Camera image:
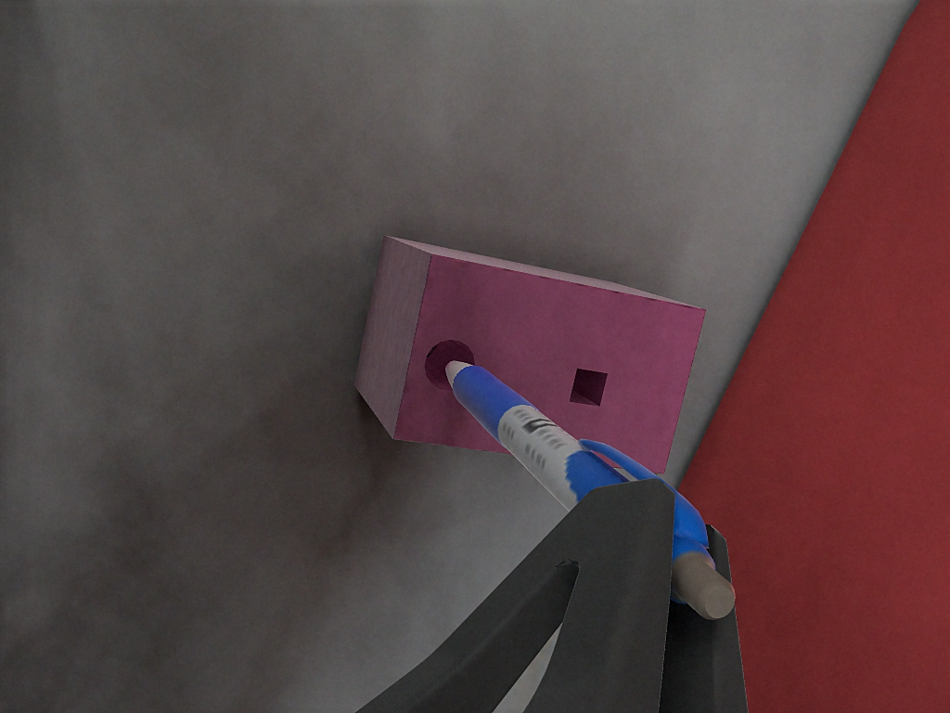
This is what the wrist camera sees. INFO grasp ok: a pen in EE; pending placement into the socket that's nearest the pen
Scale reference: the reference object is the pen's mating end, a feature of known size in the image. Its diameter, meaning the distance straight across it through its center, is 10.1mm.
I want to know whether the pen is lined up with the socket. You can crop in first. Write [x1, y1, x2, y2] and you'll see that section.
[400, 300, 530, 430]
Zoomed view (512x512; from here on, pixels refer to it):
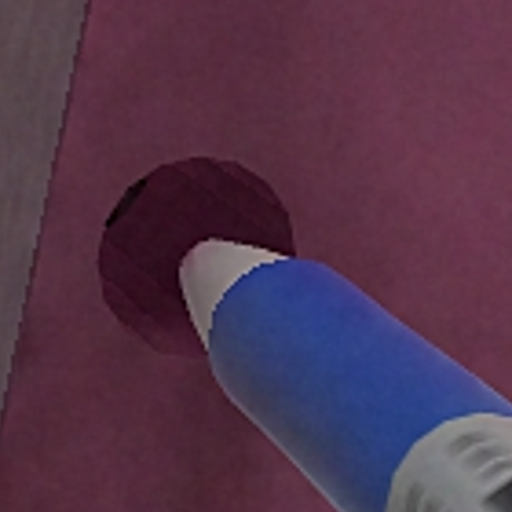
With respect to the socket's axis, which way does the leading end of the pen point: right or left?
right
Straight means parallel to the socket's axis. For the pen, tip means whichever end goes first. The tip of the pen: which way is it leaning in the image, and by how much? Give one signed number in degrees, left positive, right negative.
-3°
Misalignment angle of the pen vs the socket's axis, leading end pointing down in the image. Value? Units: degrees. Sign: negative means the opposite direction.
2
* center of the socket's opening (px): (197, 257)
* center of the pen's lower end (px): (210, 271)
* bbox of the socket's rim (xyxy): [96, 156, 296, 358]
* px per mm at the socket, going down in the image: 14.4
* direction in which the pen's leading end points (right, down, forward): [-0.25, -0.18, 0.95]
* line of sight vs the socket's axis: 20°
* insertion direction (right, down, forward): [-0.30, -0.21, 0.93]
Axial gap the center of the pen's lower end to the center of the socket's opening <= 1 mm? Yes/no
no
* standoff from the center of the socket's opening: 3 mm
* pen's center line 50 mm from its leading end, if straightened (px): (464, 474)
